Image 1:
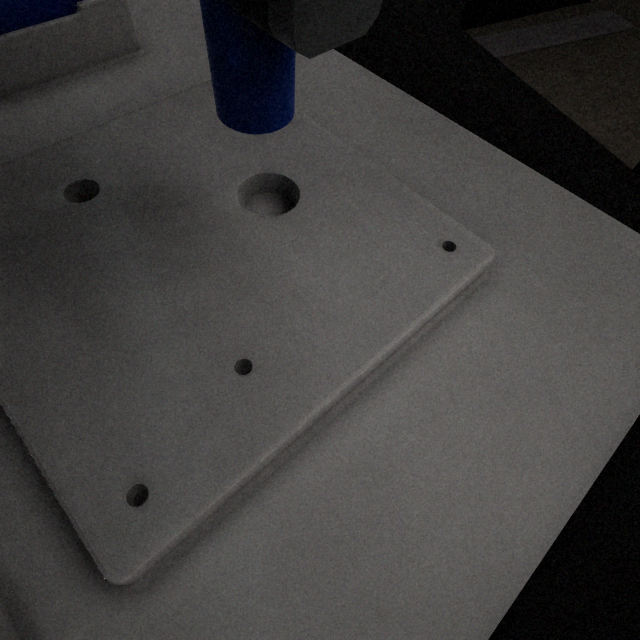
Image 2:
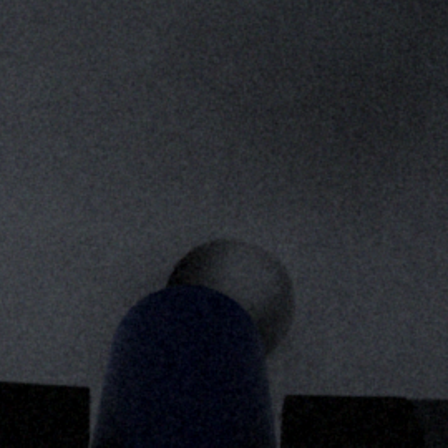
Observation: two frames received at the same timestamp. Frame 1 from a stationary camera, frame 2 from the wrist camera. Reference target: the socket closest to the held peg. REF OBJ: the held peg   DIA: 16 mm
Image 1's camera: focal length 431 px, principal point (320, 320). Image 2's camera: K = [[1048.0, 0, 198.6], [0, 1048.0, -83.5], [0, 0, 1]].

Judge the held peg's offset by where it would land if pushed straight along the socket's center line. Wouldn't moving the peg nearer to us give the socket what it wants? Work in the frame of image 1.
No

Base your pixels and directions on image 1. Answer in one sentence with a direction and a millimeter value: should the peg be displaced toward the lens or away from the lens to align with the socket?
It should be displaced 8.3 mm away from the lens.

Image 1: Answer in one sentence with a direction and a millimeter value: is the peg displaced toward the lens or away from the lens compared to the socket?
It is displaced 8.3 mm toward the lens.

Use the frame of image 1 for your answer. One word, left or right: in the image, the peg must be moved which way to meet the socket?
right

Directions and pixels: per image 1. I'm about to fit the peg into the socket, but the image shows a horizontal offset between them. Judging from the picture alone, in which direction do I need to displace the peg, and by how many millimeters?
Right, 1.7 mm.

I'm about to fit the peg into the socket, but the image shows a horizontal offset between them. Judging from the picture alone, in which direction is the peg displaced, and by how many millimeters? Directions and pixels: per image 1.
Left, 1.7 mm.
